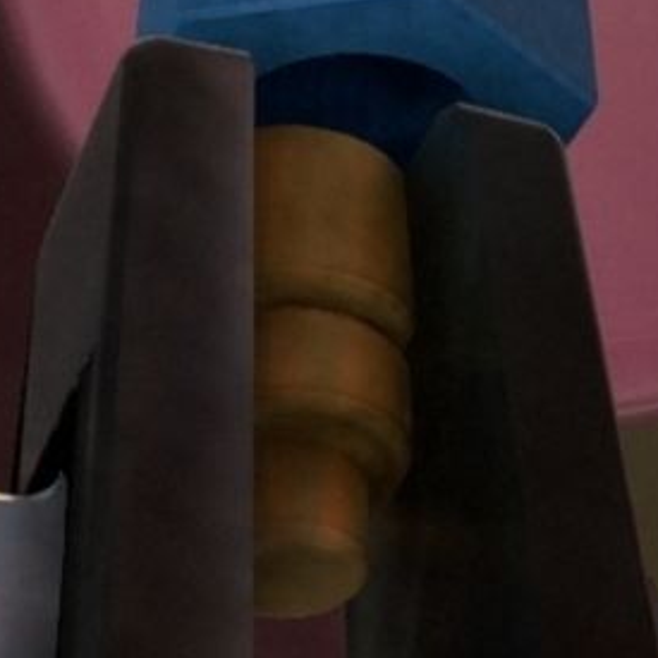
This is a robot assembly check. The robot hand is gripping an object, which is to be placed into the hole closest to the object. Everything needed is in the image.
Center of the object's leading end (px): (287, 211)
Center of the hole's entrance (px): (353, 138)
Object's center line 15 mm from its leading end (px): (286, 423)
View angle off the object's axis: 49°
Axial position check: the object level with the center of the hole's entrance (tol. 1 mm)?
No
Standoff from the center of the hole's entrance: 5.5 mm
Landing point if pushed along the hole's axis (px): (290, 136)
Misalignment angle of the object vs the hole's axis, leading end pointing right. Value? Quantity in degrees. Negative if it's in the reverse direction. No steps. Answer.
-2
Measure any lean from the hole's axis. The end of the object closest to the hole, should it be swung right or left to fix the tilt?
It should be swung right.
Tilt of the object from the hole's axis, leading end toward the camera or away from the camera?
Away
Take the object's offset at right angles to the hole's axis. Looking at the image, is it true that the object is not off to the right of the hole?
Yes
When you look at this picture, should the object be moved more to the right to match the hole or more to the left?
right
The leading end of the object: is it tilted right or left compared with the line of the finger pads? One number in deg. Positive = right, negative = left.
2
